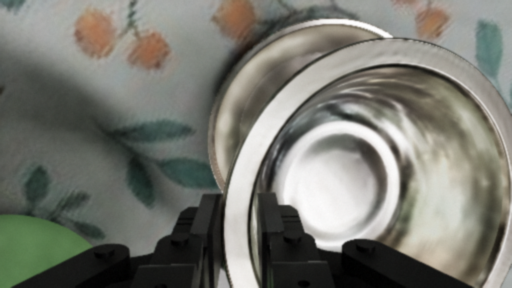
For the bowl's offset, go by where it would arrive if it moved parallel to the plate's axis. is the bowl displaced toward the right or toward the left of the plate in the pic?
toward the left
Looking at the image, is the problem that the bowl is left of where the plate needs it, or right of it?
It's left of it.
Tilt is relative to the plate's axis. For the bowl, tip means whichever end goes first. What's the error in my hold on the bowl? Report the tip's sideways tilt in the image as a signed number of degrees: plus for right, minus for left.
-8.4°
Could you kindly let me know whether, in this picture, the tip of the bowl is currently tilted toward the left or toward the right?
The tip is tilted toward the left.
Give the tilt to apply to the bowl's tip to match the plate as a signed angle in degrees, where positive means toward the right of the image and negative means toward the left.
+8.4°
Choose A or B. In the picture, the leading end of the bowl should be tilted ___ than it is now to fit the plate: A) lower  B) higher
B
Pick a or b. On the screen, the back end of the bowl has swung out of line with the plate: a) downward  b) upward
b
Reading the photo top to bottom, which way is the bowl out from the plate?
Toward the bottom
